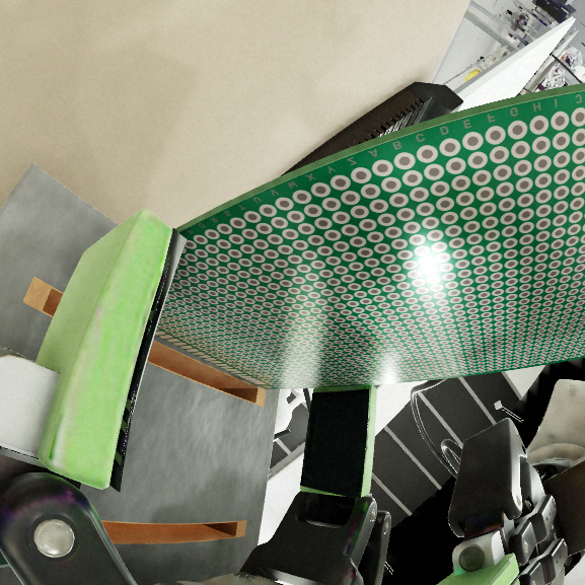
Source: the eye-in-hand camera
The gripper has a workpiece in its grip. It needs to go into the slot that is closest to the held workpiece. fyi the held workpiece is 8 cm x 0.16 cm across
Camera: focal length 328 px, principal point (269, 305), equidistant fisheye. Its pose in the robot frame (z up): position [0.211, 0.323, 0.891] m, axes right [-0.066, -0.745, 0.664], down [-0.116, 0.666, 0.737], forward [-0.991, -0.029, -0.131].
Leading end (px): (190, 350)
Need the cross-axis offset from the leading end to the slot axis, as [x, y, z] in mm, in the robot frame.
[5.0, 4.2, 0.6]
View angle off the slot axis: 38°
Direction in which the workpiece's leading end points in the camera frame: [-0.79, 0.17, 0.59]
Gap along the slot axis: 2 mm
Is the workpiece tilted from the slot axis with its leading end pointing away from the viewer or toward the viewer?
Away
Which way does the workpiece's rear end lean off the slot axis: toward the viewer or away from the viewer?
Toward
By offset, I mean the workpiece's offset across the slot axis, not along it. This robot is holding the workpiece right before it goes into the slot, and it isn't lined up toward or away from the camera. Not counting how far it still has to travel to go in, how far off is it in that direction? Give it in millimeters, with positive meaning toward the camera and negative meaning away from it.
-6 mm
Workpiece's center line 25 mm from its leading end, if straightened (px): (252, 343)
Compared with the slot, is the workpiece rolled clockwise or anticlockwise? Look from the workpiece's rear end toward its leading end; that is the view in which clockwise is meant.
Clockwise
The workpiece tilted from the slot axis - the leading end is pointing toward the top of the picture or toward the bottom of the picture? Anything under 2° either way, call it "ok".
ok
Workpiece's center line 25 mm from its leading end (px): (250, 343)
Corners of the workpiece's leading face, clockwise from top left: (79, 285), (266, 385), (266, 389), (77, 291)
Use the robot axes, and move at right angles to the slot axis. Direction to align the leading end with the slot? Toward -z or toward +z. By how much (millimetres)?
1 mm +z
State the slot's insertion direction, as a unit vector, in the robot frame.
[-0.53, 0.69, -0.49]
